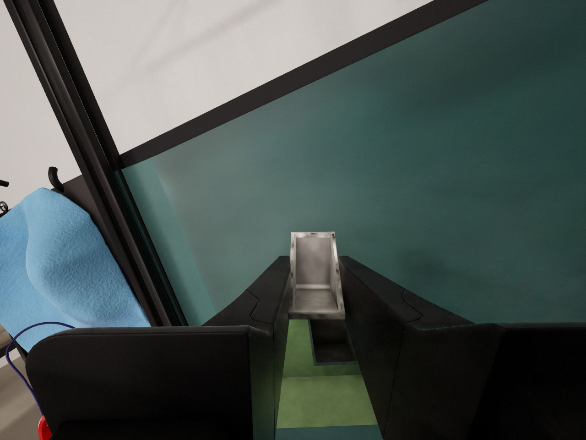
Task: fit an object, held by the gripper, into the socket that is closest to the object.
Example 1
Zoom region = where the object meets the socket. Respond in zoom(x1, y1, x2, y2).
zoom(100, 130, 410, 440)
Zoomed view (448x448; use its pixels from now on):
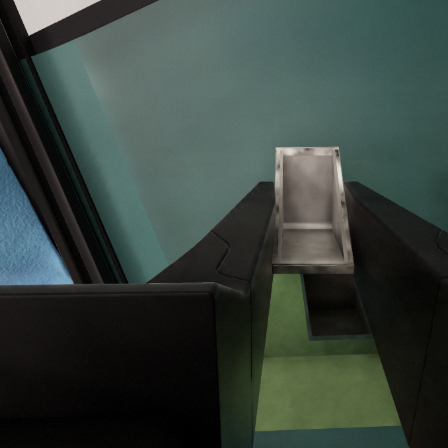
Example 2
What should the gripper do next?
Swing the object's tail end 12° to the near side, pivoting on its leading end. Turn it 3° counterclockwise, as seen from its tail end. Move the object 7.9 mm right and 15.8 mm to the far side. Then push it straight in.
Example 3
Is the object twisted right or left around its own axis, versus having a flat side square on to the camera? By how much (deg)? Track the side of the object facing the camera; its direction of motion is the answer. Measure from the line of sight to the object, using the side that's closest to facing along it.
Right, 3°
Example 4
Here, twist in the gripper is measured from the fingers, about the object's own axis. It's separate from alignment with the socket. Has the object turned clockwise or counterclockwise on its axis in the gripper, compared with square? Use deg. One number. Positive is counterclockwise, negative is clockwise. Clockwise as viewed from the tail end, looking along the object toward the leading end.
-4
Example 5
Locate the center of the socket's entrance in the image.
(337, 297)
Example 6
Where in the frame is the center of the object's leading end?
(309, 253)
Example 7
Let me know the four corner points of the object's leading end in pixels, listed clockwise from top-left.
(276, 236), (337, 236), (354, 276), (272, 275)
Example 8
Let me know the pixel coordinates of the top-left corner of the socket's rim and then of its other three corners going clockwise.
(302, 269), (356, 267), (382, 333), (312, 336)
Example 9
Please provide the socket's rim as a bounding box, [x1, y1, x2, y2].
[302, 267, 382, 336]
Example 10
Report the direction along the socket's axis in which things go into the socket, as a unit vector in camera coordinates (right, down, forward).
[0.02, 0.97, 0.23]
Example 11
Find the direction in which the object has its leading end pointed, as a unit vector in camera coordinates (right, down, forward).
[0.01, 1.00, 0.01]
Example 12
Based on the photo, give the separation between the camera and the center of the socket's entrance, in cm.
13.7 cm
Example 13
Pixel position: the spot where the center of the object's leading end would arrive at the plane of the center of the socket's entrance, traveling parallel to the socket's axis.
(310, 332)
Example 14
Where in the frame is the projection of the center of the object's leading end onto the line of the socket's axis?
(338, 226)
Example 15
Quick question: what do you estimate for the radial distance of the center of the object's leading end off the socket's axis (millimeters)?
17.7 mm
